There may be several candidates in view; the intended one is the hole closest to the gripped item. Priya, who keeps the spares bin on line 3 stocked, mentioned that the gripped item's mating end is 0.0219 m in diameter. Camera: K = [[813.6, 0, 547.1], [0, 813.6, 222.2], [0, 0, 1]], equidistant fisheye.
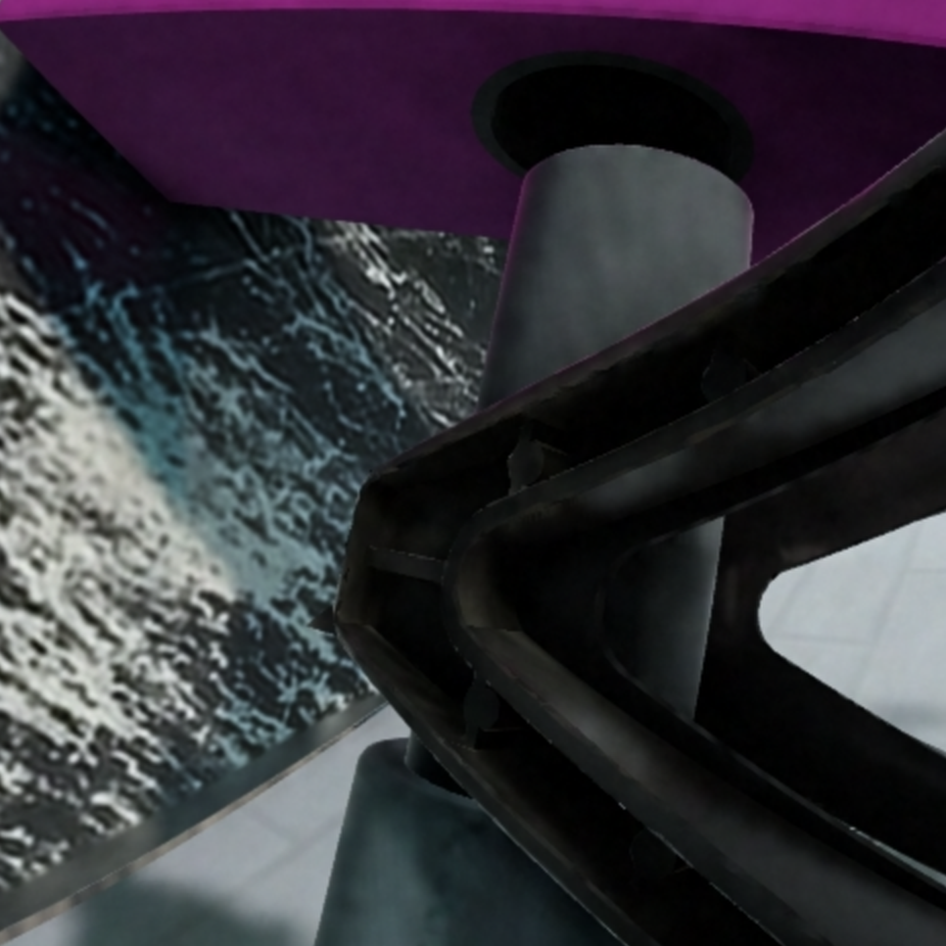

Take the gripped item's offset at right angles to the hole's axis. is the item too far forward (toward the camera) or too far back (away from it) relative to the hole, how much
too far forward, 2.2 mm
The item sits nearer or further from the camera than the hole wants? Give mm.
Nearer, 2.2 mm.
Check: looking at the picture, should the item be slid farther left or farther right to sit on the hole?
Farther left
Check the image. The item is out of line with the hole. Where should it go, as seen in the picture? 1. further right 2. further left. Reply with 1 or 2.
2
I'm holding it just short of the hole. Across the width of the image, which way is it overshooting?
To the right.
